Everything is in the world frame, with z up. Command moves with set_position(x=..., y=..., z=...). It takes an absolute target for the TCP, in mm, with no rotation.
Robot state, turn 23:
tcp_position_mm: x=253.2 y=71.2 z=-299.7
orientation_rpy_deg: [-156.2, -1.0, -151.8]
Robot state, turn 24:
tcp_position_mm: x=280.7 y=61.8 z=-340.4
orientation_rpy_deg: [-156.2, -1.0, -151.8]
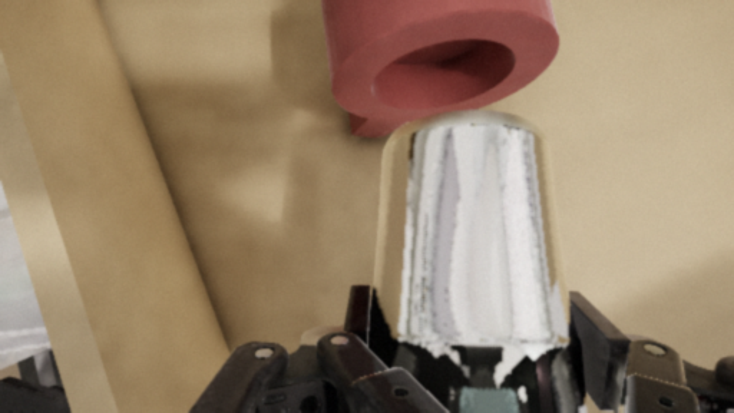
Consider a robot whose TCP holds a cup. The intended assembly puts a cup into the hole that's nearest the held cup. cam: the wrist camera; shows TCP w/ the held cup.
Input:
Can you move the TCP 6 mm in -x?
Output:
set_position(x=274.7, y=61.8, z=-340.4)
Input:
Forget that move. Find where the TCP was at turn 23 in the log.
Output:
x=253.2 y=71.2 z=-299.7
